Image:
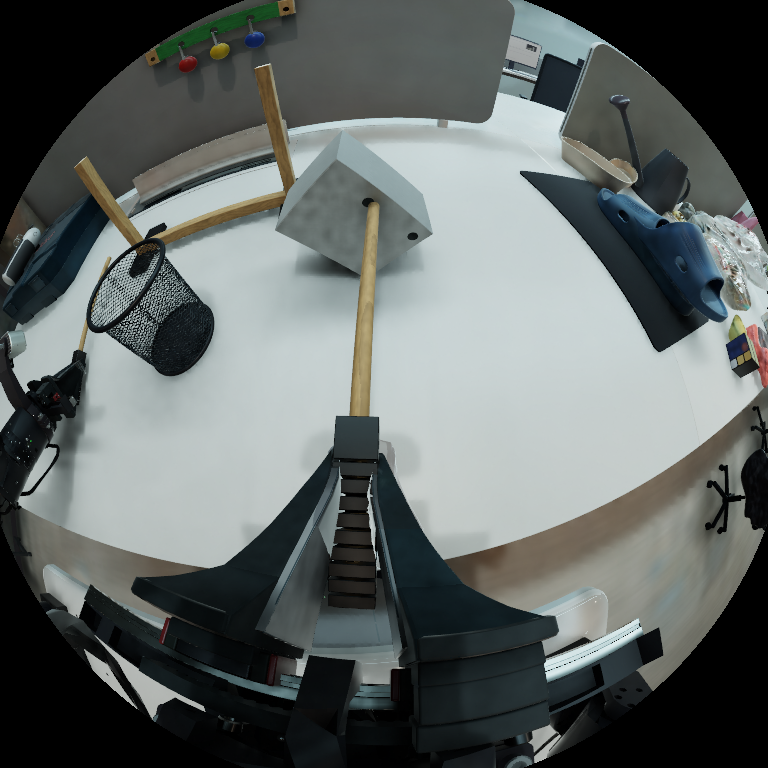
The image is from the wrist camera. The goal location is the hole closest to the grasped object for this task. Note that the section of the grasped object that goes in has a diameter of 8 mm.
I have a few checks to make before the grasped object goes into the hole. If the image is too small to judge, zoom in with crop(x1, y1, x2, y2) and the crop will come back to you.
crop(330, 160, 430, 260)
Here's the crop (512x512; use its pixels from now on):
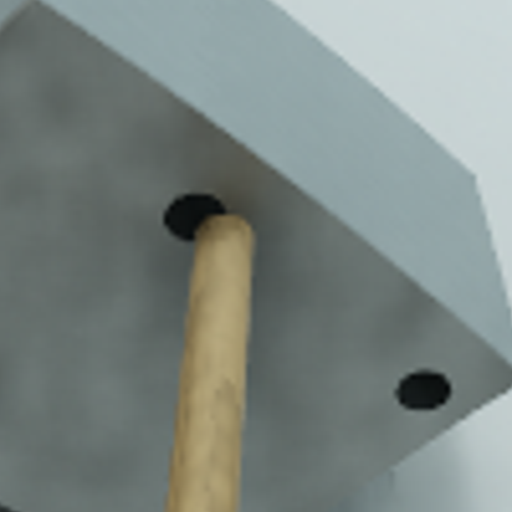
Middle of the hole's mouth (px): (195, 218)
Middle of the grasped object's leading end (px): (225, 234)
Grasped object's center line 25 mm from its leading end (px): (217, 326)
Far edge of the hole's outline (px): (196, 242)
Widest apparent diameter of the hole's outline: 63 px
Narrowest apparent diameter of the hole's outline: 49 px
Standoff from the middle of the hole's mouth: 0.6 mm
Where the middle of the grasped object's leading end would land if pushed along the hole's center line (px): (225, 231)
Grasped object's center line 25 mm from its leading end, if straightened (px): (229, 337)
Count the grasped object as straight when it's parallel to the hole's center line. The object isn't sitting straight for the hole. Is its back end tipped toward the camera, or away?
Toward
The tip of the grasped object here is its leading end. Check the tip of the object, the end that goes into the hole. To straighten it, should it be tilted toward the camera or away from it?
Toward the camera
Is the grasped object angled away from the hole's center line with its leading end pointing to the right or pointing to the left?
Right
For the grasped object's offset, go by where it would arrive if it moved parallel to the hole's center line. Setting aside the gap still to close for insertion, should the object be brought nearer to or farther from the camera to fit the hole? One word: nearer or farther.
nearer
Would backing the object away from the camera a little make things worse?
Yes
